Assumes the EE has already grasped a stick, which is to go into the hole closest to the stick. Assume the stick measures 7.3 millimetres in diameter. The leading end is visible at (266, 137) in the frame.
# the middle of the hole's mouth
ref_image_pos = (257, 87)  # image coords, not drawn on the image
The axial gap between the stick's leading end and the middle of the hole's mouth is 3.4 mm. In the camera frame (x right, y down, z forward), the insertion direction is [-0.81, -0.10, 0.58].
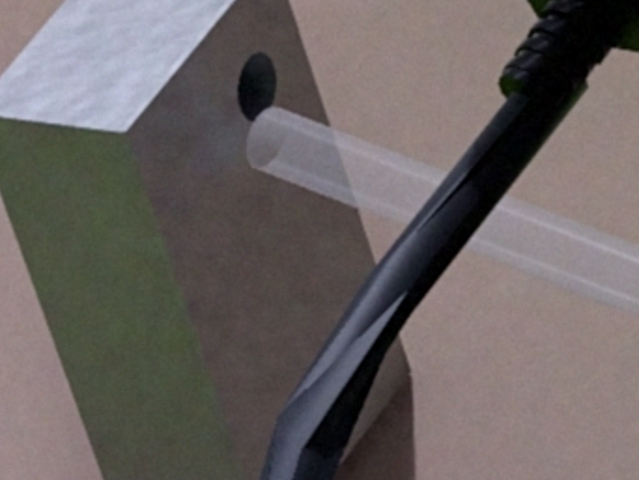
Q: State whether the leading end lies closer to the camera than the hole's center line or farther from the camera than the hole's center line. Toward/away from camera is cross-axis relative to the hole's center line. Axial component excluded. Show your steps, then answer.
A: Leading end at (266, 137), hole at (257, 87)
Gap along the axis ≈ 3.4 mm
Pushed straight in, it lands at (241, 134)
Its miss has a component of 9.7 px closer to the camera
Scale that way ≈ 4.79 px/mm
Offset = 9.7 / 4.79 = 2.0 mm
So: Closer

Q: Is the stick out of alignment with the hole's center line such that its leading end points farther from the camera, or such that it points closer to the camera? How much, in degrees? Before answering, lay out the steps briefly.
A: If it were straight, the stick would be seen about 57° from end-on
It's seen about 56° from end-on
Its back end leans 57 - 56 = 1° closer to the camera, so its leading end points farther from the camera
So: 1° farther

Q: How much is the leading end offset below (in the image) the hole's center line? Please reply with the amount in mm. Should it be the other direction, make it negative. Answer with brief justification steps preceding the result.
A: Leading end at (266, 137), hole at (257, 87)
Gap along the axis ≈ 3.4 mm
Pushed straight in, it lands at (241, 134)
Its miss has a component of 49.1 px down in the image
Scale that way ≈ 8.74 px/mm
Offset = 49.1 / 8.74 = 5.6 mm
So: 5.6

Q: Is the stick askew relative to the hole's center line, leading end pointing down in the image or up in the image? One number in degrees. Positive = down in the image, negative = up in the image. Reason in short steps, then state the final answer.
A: Leading end at (266, 137)
30 mm back along its center line: (474, 218)
If it were straight, that would be at (489, 166)
The difference has a component of 53.3 px down in the image
At about 8.94 px/mm, that's 53.3 / 8.94 = 6.0 mm
Its back end leans asin(6.0 / 30) = 12° that way, so its leading end points up in the image
So: -12

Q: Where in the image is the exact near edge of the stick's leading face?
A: (247, 135)

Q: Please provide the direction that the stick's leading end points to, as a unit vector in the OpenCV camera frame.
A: [-0.75, -0.29, 0.59]

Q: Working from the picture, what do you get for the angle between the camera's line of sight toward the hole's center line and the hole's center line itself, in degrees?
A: 57
